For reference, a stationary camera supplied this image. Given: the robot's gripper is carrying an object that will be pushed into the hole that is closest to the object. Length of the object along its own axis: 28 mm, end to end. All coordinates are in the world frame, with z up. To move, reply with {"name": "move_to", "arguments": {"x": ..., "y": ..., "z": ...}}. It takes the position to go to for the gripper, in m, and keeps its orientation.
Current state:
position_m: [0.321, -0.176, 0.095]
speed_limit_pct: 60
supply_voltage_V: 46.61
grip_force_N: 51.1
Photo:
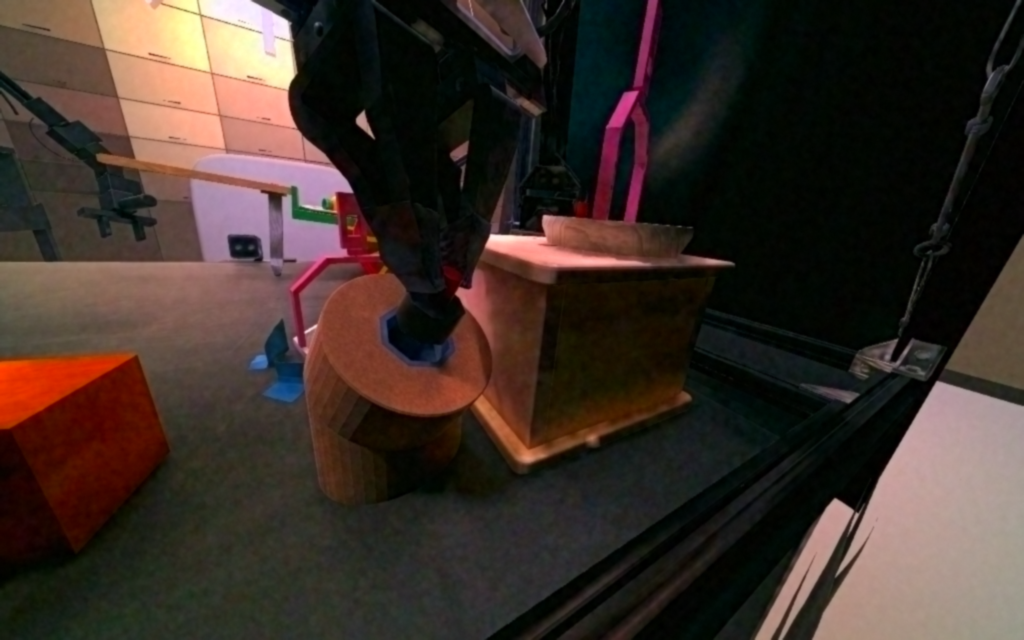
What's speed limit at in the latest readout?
60%
